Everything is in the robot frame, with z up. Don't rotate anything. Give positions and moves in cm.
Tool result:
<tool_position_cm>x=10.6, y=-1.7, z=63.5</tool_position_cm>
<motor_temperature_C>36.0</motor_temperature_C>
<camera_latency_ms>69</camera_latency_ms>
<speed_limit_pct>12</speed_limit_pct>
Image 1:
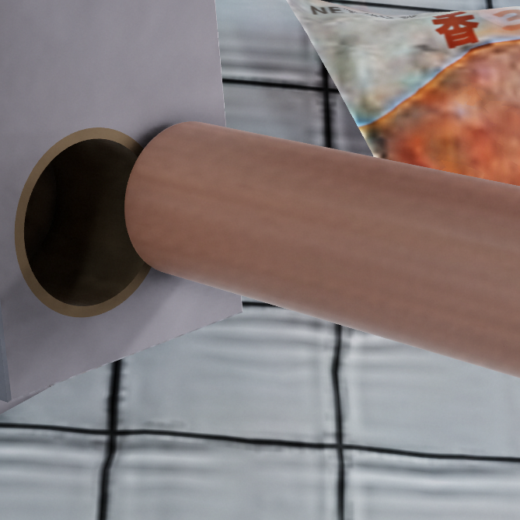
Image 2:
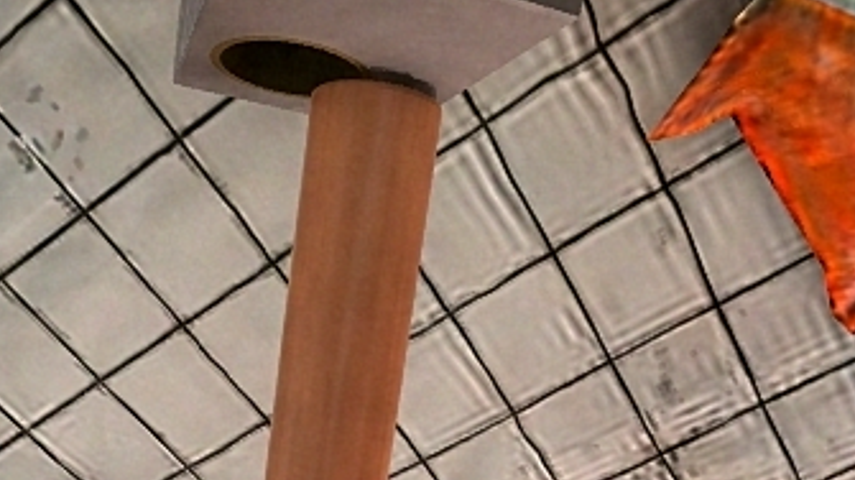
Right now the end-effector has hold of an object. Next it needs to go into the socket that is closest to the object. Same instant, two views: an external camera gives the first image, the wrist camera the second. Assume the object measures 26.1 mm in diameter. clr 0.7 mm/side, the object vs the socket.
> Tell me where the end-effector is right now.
x=10.6, y=-1.7, z=63.5
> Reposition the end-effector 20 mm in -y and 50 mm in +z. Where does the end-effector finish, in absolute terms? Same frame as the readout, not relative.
x=10.6, y=-3.7, z=68.5
